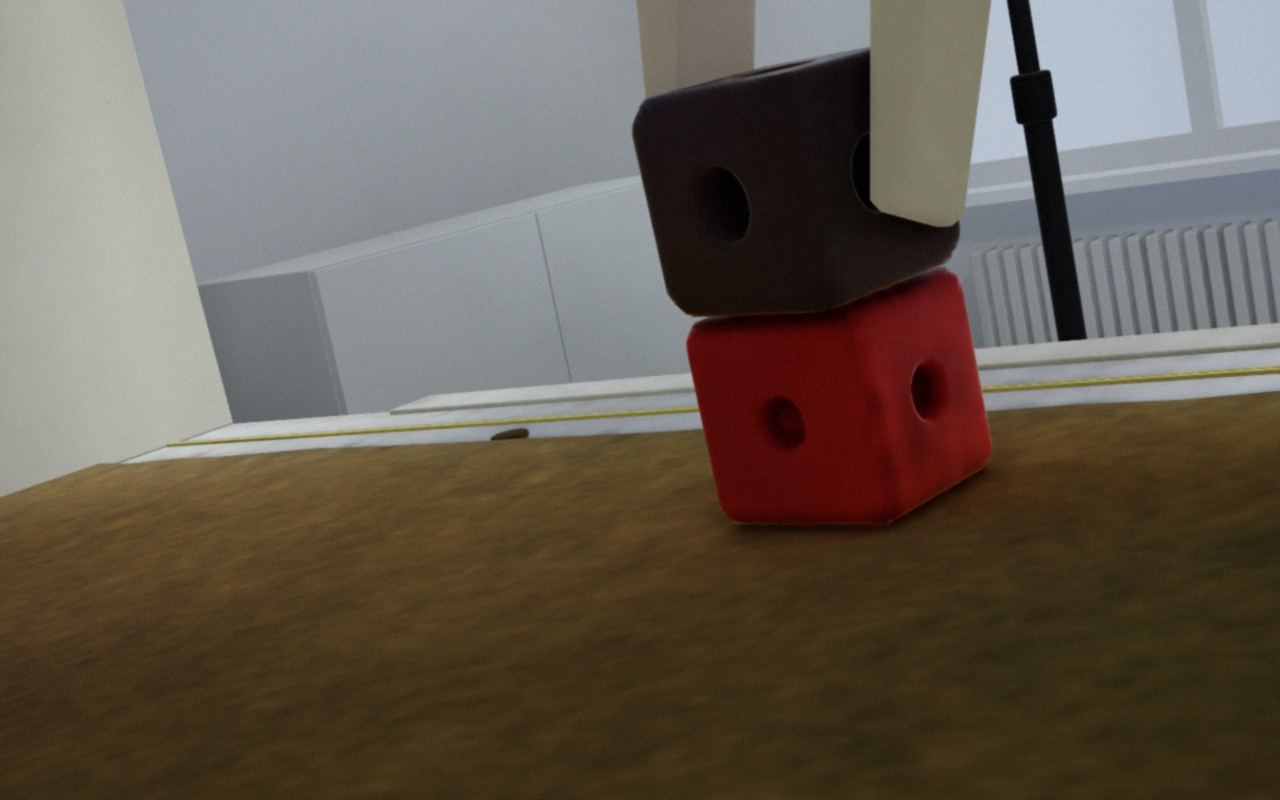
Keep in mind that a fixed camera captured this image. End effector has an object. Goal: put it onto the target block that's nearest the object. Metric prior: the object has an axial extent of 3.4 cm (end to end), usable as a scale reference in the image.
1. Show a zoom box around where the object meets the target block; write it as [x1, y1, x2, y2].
[540, 0, 1010, 470]
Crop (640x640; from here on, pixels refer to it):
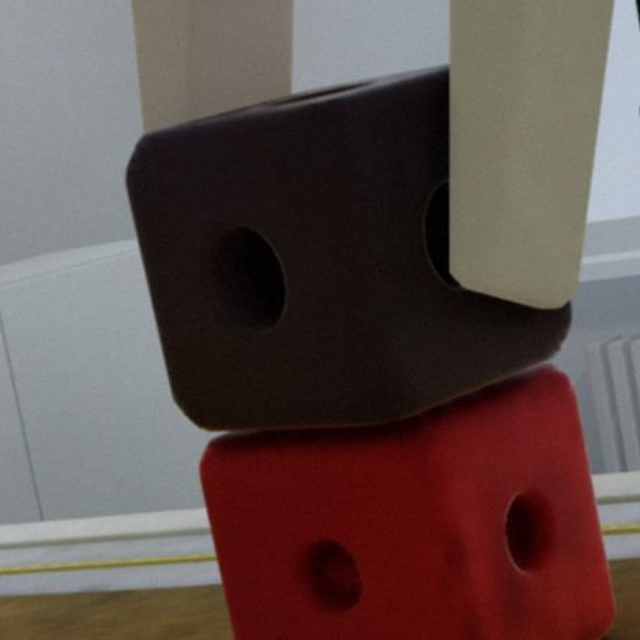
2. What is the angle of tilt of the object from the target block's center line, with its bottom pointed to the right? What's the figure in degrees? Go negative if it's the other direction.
1
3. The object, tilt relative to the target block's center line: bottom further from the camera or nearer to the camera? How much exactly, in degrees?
Further, 2°
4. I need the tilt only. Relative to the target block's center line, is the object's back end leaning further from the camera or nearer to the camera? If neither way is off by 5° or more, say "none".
none
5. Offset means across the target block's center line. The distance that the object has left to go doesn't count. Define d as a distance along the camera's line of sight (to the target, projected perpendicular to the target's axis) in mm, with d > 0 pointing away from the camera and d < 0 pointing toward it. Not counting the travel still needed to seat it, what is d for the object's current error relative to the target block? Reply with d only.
-4.2
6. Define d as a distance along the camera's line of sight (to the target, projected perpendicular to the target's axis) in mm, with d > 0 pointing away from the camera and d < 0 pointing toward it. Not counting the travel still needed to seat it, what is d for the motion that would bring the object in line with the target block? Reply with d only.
4.2
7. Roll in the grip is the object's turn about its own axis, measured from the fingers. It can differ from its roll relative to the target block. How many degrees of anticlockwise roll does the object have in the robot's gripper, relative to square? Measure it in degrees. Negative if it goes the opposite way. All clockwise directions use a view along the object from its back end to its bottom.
-9
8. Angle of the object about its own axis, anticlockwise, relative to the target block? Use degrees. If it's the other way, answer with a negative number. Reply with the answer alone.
-8
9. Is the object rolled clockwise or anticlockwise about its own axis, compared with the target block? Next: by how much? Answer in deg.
Clockwise, 8°
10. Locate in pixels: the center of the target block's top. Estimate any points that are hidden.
x=382, y=397
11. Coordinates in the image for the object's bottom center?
x=379, y=394
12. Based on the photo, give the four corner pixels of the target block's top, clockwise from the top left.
x=191, y=438, x=349, y=380, x=572, y=357, x=421, y=418
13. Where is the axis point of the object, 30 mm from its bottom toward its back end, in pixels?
x=325, y=132
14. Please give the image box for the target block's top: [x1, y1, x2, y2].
[191, 357, 572, 438]
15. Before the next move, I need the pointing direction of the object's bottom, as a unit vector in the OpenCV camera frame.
[0.22, 0.96, 0.20]
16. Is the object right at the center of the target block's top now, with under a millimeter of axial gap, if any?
Yes
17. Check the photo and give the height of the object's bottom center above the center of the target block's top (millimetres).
1.0 mm
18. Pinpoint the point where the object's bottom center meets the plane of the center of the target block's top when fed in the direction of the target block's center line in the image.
x=380, y=403
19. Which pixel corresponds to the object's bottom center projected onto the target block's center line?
x=381, y=389
